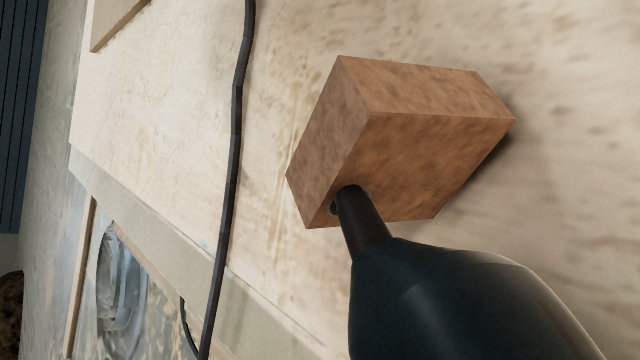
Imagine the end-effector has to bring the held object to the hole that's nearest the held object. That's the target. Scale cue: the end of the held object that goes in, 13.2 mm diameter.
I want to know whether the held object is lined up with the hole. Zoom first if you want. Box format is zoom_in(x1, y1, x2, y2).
zoom_in(250, 100, 480, 330)
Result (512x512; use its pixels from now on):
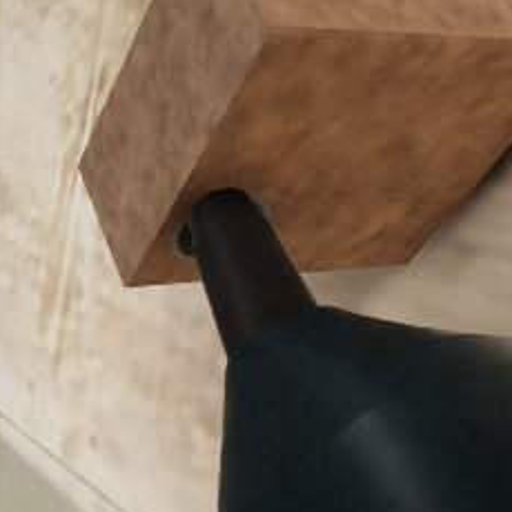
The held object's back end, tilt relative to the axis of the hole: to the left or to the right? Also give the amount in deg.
Left, 1°
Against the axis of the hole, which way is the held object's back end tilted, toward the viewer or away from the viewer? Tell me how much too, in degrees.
Toward, 6°
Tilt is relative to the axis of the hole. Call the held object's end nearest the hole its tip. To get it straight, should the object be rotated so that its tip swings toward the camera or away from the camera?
Toward the camera
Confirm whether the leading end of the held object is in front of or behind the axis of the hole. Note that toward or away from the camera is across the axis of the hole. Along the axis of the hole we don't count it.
In front
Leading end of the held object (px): (219, 209)
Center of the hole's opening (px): (220, 229)
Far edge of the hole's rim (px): (230, 250)
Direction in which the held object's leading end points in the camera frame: [-0.28, -0.71, 0.64]
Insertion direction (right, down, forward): [-0.33, -0.76, 0.57]
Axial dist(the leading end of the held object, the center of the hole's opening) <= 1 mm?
Yes
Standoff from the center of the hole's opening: 1 mm
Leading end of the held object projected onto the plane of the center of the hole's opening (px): (218, 207)
